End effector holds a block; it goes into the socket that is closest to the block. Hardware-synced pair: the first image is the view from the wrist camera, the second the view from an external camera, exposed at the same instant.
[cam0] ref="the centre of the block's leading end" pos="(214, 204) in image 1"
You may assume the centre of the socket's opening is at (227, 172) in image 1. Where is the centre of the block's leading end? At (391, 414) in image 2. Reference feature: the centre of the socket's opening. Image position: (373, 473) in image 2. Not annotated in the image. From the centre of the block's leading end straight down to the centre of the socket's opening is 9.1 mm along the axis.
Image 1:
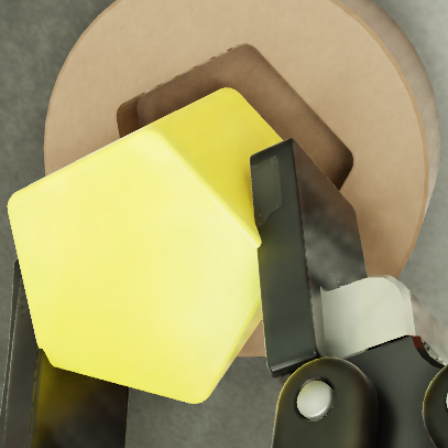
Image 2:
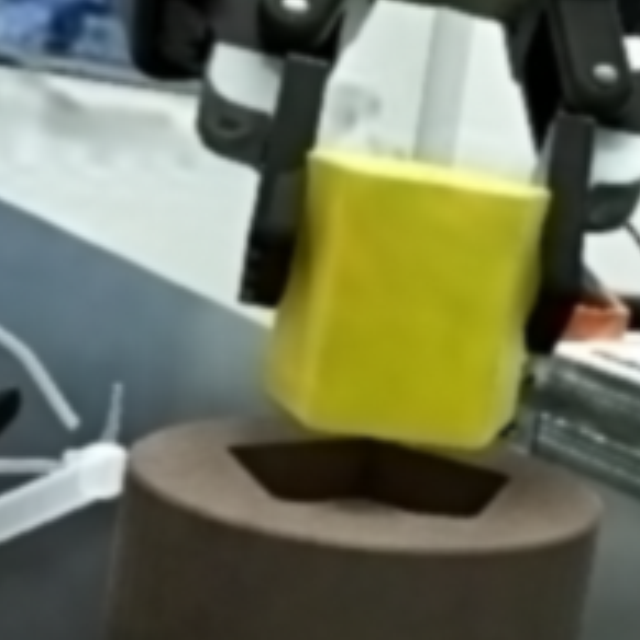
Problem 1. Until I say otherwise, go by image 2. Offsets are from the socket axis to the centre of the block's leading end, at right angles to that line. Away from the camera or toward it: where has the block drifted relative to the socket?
Away from it
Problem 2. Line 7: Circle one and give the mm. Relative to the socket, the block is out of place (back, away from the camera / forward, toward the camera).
Back, away from the camera, 3.6 mm
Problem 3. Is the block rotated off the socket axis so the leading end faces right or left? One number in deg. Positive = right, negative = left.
-1
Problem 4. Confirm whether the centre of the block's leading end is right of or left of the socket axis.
right
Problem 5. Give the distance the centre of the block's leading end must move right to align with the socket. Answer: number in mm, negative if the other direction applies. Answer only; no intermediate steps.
-1.4
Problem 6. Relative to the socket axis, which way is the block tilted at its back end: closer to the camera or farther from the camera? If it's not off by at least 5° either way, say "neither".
neither
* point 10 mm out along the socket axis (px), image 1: (211, 184)
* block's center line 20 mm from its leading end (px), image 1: (177, 236)
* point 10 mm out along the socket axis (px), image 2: (382, 412)
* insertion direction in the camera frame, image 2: [-0.17, 0.98, 0.09]
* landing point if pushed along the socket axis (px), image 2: (383, 469)
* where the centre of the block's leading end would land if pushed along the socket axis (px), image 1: (227, 192)
